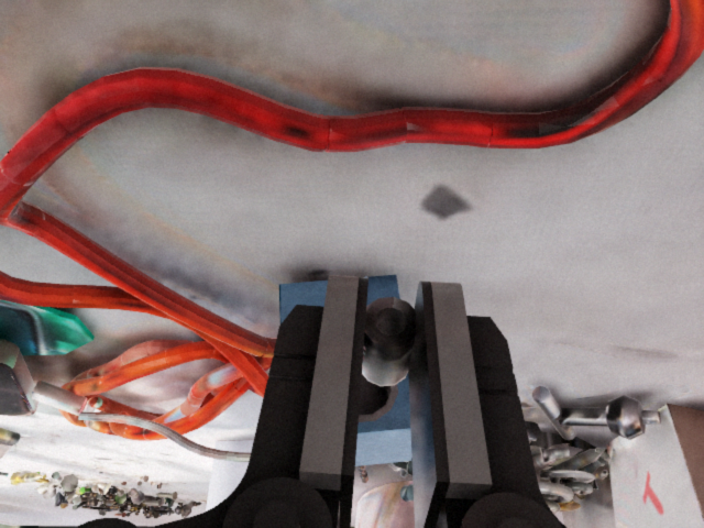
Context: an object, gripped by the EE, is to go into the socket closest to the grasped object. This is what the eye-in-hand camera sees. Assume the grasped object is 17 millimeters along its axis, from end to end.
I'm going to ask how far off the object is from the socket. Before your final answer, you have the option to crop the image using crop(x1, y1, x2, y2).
crop(270, 250, 520, 500)
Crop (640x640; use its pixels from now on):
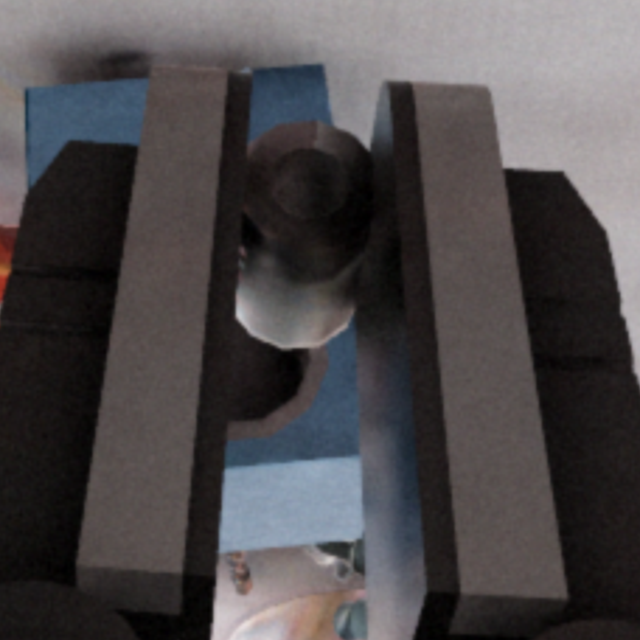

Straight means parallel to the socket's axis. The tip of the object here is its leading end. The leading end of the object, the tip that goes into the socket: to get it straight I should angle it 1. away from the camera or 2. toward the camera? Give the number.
1

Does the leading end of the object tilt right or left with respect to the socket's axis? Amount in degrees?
2° left

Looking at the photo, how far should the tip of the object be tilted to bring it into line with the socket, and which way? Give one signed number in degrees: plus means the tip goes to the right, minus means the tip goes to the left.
2°

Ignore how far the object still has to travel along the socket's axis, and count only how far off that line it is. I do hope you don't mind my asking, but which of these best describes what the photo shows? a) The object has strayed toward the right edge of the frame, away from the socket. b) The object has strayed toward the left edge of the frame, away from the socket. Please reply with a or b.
a

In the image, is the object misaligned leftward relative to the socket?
No

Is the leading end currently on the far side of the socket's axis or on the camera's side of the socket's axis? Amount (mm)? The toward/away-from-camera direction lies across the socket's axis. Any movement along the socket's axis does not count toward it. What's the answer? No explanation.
4.9 mm to the camera's side

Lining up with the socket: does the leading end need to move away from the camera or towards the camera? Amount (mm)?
4.9 mm away
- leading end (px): [291, 295]
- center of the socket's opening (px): [235, 349]
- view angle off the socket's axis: 21°
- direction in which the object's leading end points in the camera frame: [-0.02, 0.60, 0.80]

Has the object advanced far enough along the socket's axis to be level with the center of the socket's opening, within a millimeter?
no
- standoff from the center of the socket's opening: 25.5 mm
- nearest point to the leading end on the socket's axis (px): [237, 234]
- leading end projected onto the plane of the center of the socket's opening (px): [280, 403]
